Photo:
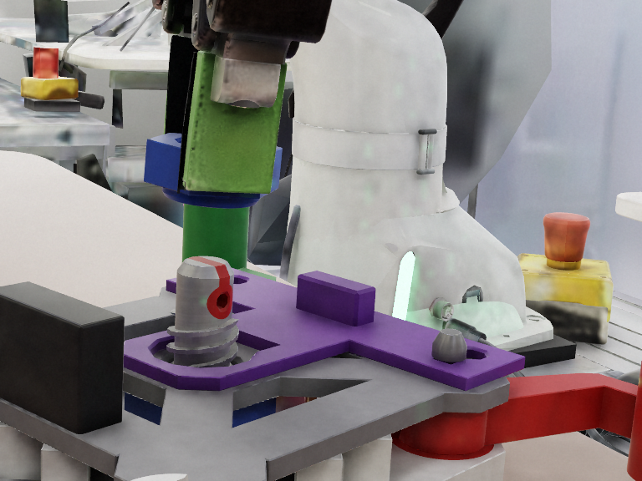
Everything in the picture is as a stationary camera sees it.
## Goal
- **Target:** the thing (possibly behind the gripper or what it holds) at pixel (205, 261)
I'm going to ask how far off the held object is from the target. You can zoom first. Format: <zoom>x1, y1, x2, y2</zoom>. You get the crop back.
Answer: <zoom>130, 160, 270, 300</zoom>
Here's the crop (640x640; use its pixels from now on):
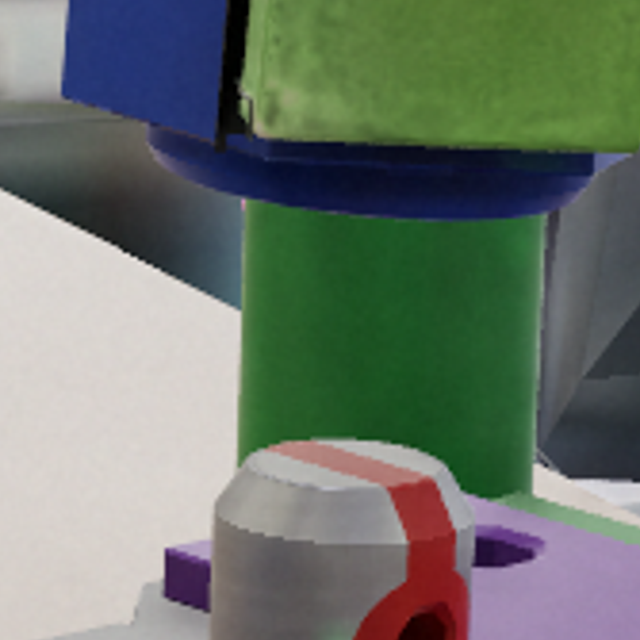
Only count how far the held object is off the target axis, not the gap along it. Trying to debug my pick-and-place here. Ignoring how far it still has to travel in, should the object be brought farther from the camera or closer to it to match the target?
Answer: Closer
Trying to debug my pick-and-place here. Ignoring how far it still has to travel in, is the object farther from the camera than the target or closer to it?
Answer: Farther
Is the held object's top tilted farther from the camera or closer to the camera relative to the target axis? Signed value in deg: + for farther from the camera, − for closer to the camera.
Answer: 1
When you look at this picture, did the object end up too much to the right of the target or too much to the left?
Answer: right
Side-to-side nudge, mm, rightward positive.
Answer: -1 mm
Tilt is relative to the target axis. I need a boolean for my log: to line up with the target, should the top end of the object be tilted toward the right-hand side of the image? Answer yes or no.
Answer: no
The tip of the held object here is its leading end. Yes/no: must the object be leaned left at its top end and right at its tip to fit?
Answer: yes
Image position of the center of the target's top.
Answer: (345, 462)
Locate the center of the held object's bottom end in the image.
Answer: (368, 177)
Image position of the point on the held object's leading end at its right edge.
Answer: (593, 197)
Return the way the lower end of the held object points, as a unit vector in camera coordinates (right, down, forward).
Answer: [-0.11, 0.97, 0.21]
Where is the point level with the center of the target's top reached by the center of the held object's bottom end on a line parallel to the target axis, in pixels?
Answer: (358, 426)
